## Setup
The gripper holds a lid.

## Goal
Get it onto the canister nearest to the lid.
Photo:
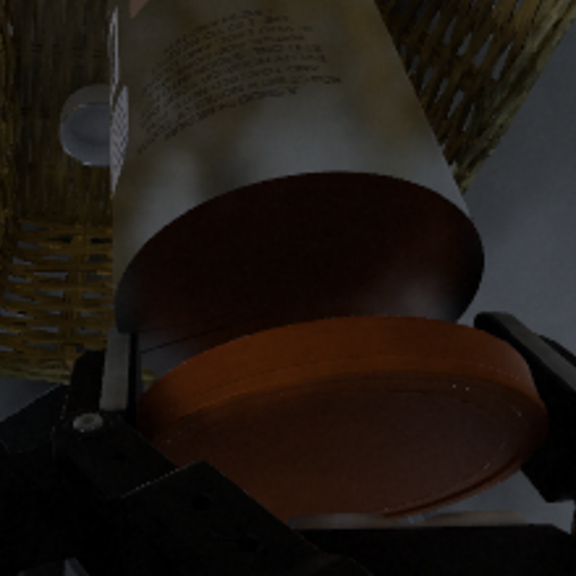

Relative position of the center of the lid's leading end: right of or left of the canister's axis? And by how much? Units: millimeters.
right, 0.4 mm
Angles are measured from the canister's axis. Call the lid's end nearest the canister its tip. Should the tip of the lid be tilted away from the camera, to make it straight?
Yes
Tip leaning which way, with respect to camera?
Toward the camera.
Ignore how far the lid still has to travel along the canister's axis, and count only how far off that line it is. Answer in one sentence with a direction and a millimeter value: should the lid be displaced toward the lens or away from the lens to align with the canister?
It should be displaced 12.6 mm toward the lens.
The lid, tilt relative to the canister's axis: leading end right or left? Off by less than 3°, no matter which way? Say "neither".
neither
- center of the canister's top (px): [294, 306]
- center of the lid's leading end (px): [321, 422]
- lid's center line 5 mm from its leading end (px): [326, 446]
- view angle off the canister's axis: 54°
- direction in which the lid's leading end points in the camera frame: [-0.03, -0.81, 0.59]
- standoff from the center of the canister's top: 19.6 mm
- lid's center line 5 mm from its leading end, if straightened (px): [326, 445]
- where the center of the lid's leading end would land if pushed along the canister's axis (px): [303, 339]
